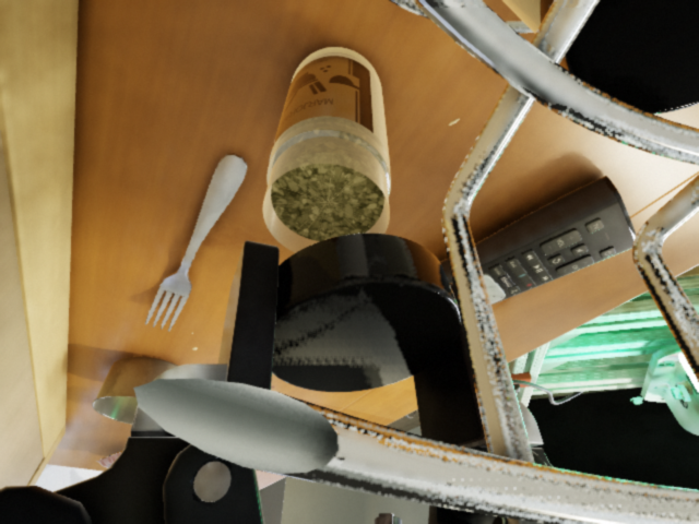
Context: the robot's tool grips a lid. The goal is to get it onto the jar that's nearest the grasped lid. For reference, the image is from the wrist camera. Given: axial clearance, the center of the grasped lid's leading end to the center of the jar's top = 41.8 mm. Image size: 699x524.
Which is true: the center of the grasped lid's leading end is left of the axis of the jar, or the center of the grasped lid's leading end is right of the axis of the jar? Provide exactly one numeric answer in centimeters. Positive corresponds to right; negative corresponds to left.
0.87
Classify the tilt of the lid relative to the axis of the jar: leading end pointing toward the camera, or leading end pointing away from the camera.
away
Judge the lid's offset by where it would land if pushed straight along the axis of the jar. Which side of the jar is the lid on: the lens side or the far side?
the lens side
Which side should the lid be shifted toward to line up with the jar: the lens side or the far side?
the far side
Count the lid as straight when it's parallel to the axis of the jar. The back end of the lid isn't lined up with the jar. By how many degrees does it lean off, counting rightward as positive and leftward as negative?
+8°
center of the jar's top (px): (327, 202)
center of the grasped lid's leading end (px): (354, 301)
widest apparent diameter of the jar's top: 114 px
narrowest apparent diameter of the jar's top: 89 px
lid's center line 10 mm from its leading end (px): (361, 336)
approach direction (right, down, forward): [0.01, -0.74, 0.67]
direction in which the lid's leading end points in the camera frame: [-0.14, -0.71, 0.69]
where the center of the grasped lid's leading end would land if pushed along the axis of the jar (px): (355, 195)
